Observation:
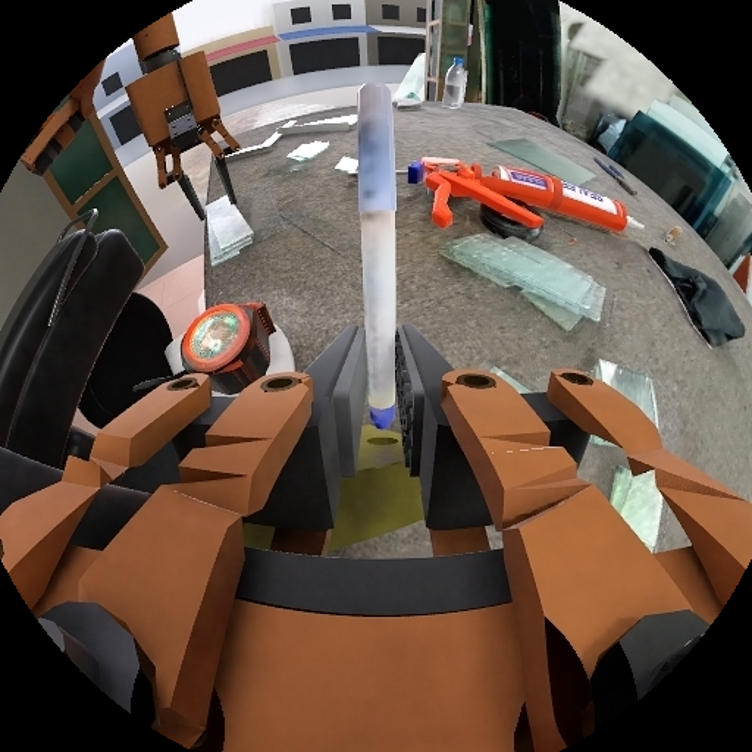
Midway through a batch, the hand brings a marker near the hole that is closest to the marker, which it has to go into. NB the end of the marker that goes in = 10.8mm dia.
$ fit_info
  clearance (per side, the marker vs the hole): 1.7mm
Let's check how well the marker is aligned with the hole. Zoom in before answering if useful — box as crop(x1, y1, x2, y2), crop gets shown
crop(300, 340, 450, 490)
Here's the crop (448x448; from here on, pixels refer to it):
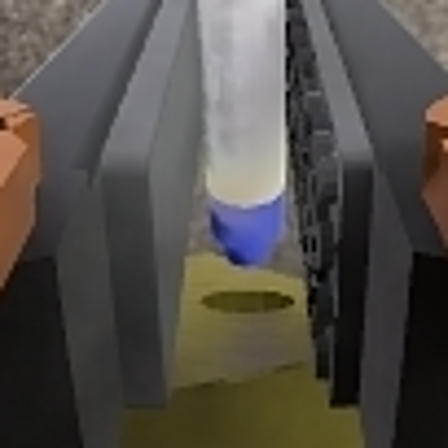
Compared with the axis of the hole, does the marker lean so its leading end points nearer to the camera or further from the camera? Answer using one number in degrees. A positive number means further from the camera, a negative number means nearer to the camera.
30
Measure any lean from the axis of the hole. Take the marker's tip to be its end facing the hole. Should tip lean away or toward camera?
toward
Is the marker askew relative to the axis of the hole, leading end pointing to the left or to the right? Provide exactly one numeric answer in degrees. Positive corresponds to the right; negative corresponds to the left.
0
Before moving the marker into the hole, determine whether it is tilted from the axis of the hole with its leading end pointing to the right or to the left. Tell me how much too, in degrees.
0 degrees
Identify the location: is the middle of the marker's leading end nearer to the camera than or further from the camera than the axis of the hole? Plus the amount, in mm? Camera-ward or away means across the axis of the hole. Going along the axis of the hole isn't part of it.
Can't tell exactly from this view: probably between 9 mm nearer and 3 mm further. A closer look or another angle would help.
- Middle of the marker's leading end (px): (246, 253)
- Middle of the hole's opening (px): (247, 300)
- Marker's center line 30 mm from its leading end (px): (243, 79)
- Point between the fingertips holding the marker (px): (243, 42)
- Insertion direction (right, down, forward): [0.01, 1.00, 0.02]
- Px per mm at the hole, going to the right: 6.7
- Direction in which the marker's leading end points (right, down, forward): [0.03, 0.85, 0.53]
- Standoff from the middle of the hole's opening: 7 mm
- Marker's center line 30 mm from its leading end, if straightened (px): (245, 52)
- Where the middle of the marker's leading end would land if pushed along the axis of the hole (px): (247, 300)
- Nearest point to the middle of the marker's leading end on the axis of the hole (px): (247, 253)
